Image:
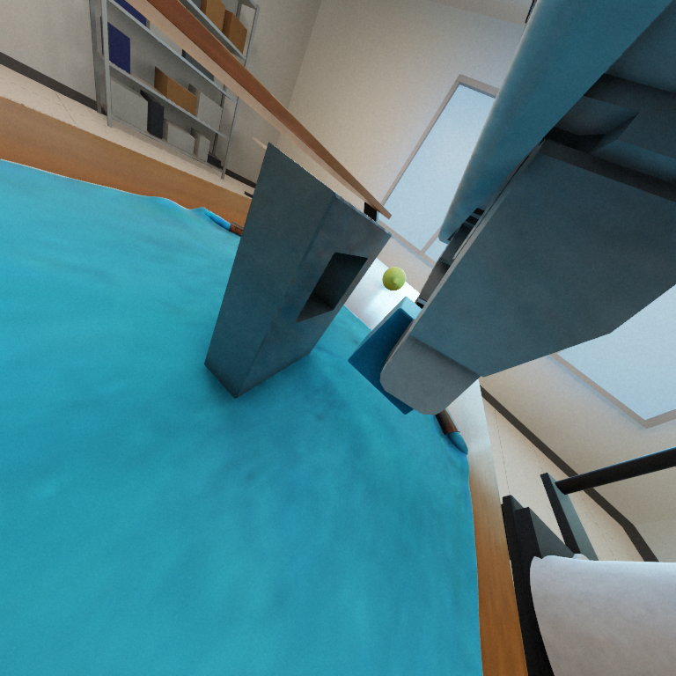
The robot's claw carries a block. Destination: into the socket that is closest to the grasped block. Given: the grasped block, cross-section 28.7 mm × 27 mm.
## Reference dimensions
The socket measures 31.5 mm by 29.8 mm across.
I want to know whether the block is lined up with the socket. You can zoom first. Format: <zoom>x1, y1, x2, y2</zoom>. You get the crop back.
<zoom>250, 200, 460, 410</zoom>
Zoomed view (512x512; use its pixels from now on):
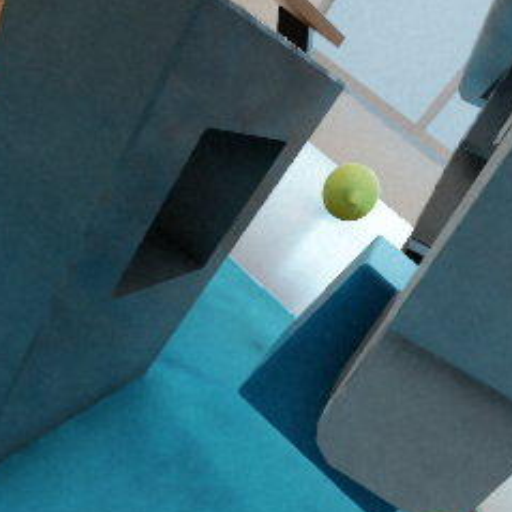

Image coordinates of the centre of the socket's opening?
(204, 215)

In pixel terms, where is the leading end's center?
(312, 306)

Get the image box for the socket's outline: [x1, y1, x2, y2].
[107, 126, 288, 301]

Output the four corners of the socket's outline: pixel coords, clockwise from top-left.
(206, 126), (288, 141), (202, 268), (107, 301)

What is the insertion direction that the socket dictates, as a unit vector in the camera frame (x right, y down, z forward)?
[-0.72, -0.67, 0.16]

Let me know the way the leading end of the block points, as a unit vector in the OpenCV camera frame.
[-0.73, -0.68, 0.06]

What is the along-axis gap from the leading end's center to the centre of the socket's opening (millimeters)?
23.3 mm

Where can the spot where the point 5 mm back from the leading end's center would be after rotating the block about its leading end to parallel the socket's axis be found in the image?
(336, 326)

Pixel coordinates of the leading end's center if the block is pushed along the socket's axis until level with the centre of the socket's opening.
(209, 216)

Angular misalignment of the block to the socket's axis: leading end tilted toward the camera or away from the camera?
Toward

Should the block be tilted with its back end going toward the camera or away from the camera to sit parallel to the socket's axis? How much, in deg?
Toward, 5.6°

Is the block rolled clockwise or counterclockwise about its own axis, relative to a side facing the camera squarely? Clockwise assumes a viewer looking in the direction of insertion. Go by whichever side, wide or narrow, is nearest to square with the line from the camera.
Counterclockwise

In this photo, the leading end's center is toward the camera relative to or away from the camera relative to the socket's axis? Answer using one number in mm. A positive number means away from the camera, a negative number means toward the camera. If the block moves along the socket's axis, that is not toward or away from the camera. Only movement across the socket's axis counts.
2.3

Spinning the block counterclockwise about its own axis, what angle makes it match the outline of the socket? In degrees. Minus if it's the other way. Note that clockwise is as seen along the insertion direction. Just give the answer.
1.9

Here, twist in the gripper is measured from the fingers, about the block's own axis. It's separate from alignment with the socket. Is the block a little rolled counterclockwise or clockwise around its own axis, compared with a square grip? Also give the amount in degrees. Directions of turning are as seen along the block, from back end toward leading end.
Clockwise, 1.9°

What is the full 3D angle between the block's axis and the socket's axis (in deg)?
5.7°
